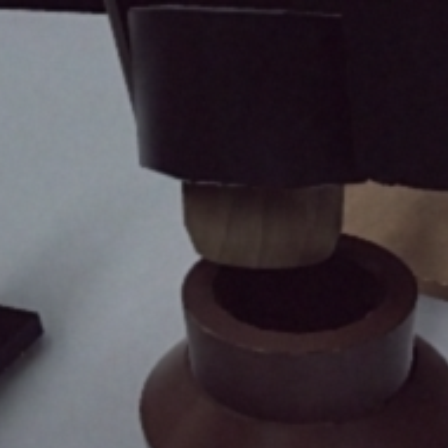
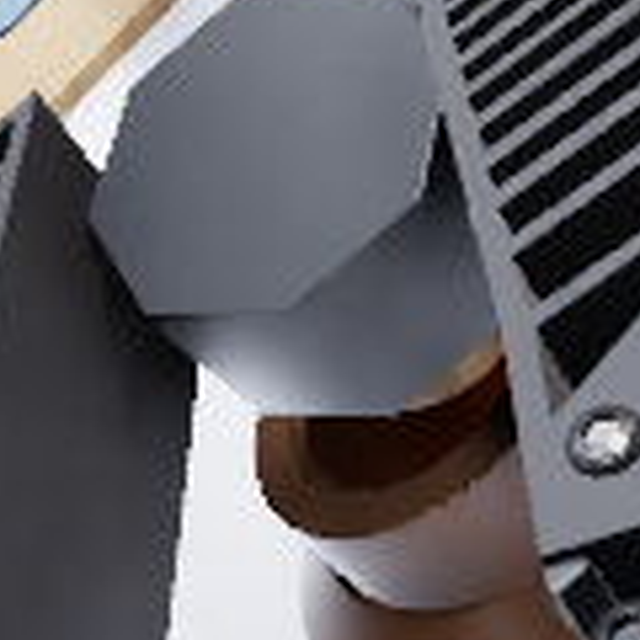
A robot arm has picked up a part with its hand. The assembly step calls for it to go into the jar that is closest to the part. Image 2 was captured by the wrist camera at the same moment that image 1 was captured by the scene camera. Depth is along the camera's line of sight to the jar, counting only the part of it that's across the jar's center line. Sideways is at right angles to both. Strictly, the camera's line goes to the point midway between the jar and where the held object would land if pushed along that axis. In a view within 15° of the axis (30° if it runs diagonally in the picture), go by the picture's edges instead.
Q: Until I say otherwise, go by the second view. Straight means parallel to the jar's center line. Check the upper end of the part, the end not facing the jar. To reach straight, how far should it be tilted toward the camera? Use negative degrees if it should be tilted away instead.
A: -15.6°

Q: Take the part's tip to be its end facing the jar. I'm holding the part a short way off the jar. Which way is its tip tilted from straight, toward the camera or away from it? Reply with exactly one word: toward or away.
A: away

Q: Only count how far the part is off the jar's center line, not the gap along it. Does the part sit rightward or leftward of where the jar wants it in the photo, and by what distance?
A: Rightward, 5.2 mm
